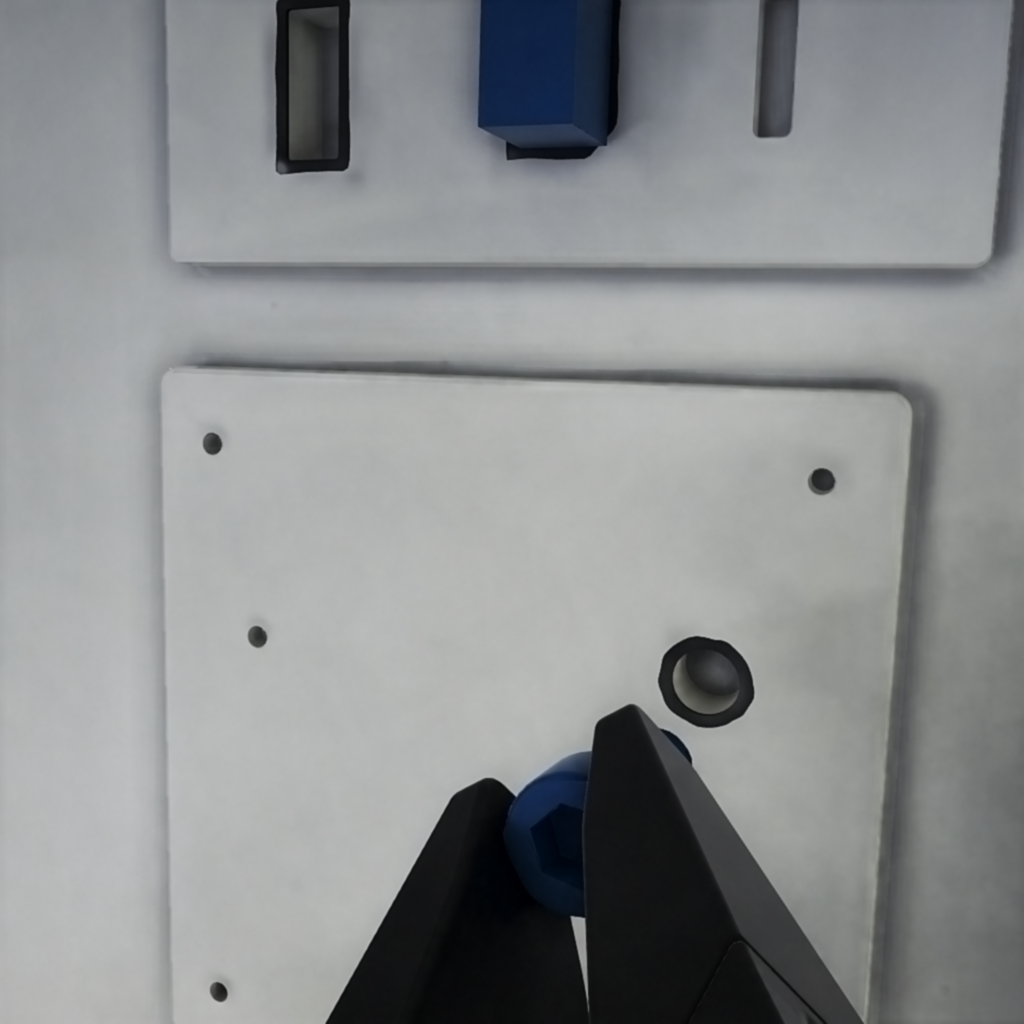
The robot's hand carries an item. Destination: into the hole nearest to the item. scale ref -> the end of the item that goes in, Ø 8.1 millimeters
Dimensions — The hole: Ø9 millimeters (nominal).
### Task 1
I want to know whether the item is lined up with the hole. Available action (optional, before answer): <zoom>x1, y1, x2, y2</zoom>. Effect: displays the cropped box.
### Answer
<zoom>560, 630, 830, 900</zoom>
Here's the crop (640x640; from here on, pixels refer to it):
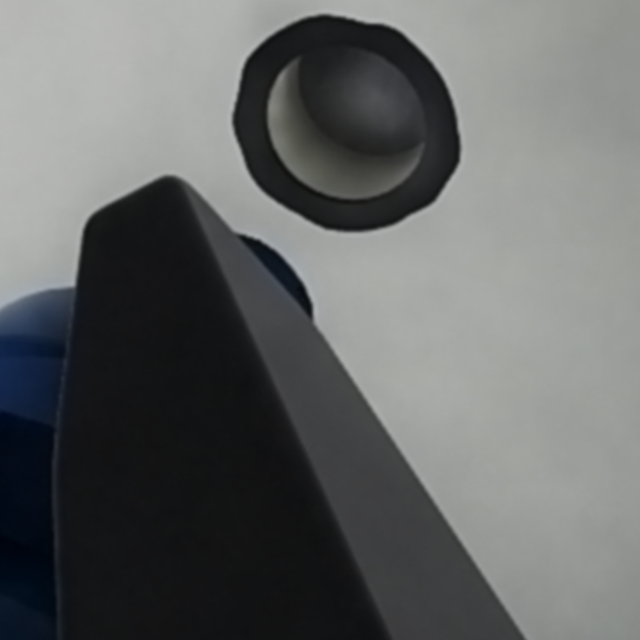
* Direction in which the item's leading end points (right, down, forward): [0.37, -0.05, 0.93]
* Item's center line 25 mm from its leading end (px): [53, 485]
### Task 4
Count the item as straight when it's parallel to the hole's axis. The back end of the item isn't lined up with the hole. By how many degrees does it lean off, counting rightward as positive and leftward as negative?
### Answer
-2°
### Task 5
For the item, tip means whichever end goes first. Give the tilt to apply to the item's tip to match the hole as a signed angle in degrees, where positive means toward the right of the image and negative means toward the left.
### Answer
-2°
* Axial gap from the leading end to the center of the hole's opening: 32 mm
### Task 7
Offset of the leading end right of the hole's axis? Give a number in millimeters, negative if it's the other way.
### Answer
0
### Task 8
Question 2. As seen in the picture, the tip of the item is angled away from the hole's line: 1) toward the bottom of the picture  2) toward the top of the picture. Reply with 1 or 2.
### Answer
1
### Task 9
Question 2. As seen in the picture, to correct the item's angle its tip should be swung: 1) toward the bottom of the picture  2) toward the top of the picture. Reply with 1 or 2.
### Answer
2
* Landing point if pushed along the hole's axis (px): [351, 130]
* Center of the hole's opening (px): [344, 124]
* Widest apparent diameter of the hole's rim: 166 px
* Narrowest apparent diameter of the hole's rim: 151 px
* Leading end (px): [227, 316]
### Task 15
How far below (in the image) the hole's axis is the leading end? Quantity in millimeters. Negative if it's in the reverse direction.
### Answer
0
